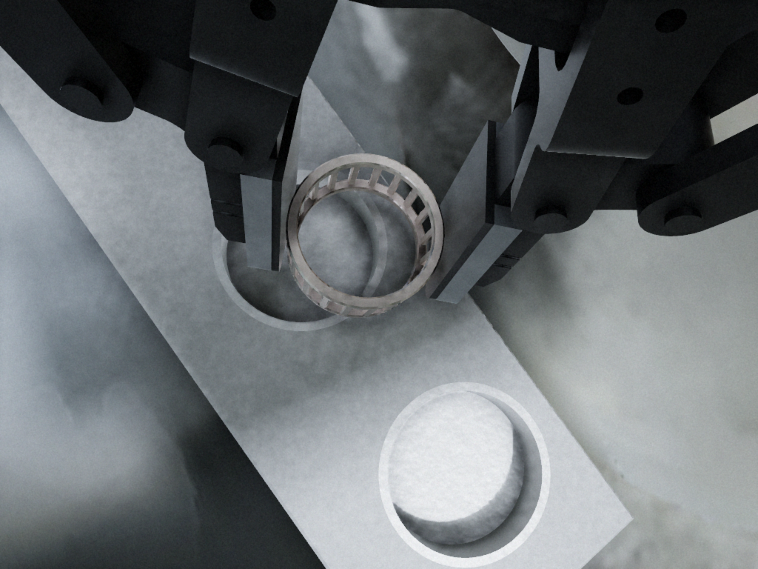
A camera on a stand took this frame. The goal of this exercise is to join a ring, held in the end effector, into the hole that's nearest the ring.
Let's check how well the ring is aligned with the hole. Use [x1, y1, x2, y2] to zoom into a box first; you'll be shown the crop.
[110, 10, 580, 480]
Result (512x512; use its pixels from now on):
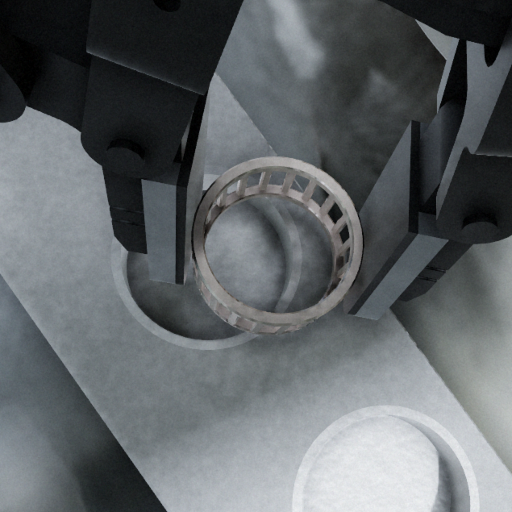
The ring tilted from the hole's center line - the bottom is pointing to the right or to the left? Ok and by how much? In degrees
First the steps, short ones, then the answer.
Bottom at (268, 259)
10 mm back along its center line: (274, 248)
If it were straight, that would be at (274, 248)
The difference has a component of 0.2 px to the right
At about 4.88 px/mm, that's 0.2 / 4.88 = 0.0 mm
Its top leans asin(0.0 / 10) = 0° that way
Final answer: 0°
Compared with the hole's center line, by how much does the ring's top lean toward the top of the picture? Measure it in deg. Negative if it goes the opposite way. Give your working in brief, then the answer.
Bottom at (268, 259)
10 mm back along its center line: (274, 248)
If it were straight, that would be at (274, 248)
The difference has a component of 0.2 px toward the bottom of the picture
At about 4.77 px/mm, that's 0.2 / 4.77 = 0.0 mm
Its top leans asin(0.0 / 10) = 0° that way
Final answer: 0
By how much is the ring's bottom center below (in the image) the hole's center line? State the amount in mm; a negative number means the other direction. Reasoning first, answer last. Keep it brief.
Bottom at (268, 259), hole at (208, 255)
Gap along the axis ≈ 3.9 mm
Pushed straight in, it lands at (266, 263)
Its miss has a component of 6.6 px toward the bottom of the picture
Scale that way ≈ 4.34 px/mm
Offset = 6.6 / 4.34 = 1.5 mm
Final answer: 1.5
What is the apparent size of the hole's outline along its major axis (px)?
172 px
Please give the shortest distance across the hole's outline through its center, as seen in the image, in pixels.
165 px
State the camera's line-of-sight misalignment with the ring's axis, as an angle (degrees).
15°
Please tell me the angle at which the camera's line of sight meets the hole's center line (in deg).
14°
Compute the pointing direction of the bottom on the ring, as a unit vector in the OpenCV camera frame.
[-0.16, 0.16, 0.97]
